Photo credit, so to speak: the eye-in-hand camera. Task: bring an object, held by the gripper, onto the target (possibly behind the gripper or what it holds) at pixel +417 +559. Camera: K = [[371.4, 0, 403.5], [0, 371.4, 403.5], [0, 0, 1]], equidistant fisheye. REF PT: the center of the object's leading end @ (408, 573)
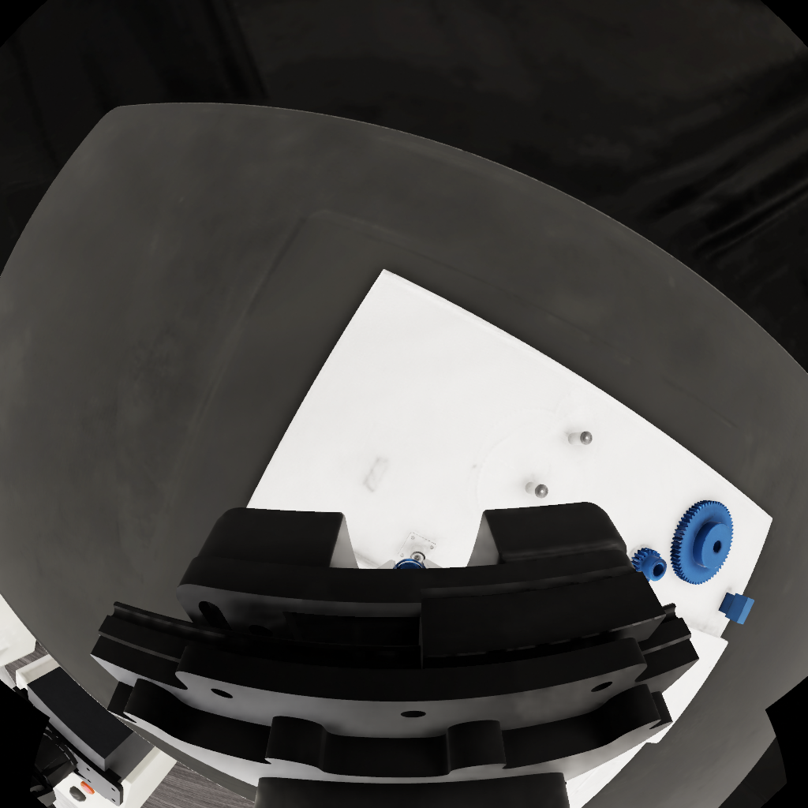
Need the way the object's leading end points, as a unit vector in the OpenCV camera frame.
[0.00, 0.33, 0.95]

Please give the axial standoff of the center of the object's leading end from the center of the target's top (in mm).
28.9

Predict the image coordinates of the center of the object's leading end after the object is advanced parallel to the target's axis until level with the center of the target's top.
(408, 555)

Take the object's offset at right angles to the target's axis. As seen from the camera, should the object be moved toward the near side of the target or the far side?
far

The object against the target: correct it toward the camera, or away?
away

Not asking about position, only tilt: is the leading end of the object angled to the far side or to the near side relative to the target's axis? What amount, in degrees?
Hard to tell from this view: probably between 4.0 degrees to the far side and 34.0 degrees to the far side. I'd look again from closer, or from another side.

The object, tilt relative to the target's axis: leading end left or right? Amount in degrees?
Hard to tell from this view: somewhere between 8.0 degrees left and 22.0 degrees right. A closer look or another angle would help.
